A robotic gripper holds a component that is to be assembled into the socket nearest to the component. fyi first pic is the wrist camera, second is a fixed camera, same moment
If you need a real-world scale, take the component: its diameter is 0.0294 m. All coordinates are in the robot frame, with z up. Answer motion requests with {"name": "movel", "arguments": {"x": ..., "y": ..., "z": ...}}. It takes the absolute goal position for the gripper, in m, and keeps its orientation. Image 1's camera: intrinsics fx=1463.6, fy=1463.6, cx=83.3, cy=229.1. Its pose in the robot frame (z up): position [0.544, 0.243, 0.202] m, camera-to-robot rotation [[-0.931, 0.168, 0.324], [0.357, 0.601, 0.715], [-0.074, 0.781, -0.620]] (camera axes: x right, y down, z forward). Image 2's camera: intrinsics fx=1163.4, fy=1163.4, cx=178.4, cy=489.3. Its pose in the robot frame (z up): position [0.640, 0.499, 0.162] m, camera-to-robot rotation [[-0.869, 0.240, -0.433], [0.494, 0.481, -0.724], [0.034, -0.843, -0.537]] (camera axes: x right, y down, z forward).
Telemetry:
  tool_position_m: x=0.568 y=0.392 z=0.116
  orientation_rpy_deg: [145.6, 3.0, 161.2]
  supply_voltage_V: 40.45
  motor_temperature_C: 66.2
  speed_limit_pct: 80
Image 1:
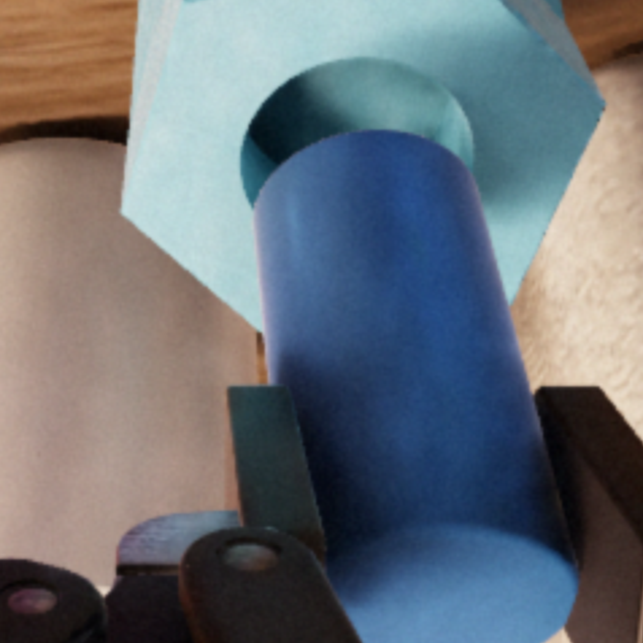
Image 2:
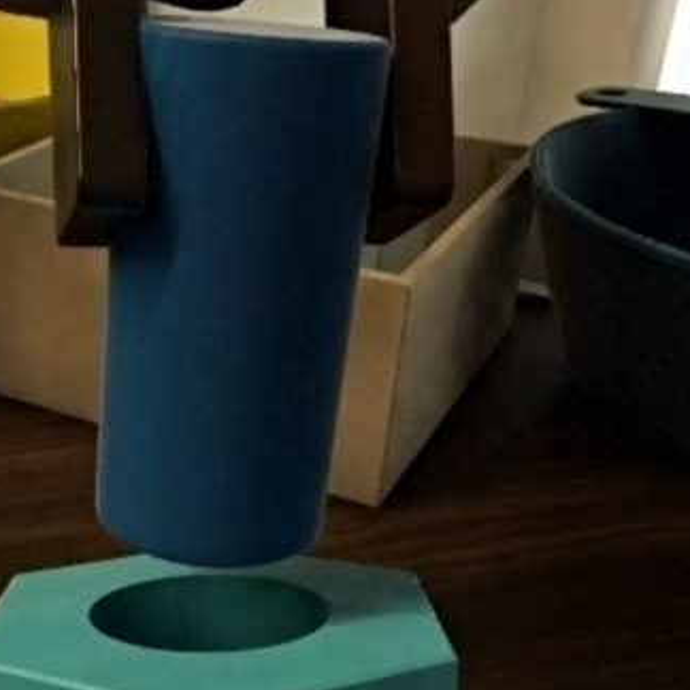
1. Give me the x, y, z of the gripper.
x=0.568 y=0.392 z=0.116
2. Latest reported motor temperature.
66.2 C
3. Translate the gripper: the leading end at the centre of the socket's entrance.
{"name": "movel", "arguments": {"x": 0.569, "y": 0.396, "z": 0.104}}
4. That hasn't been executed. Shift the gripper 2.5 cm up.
{"name": "movel", "arguments": {"x": 0.568, "y": 0.392, "z": 0.141}}
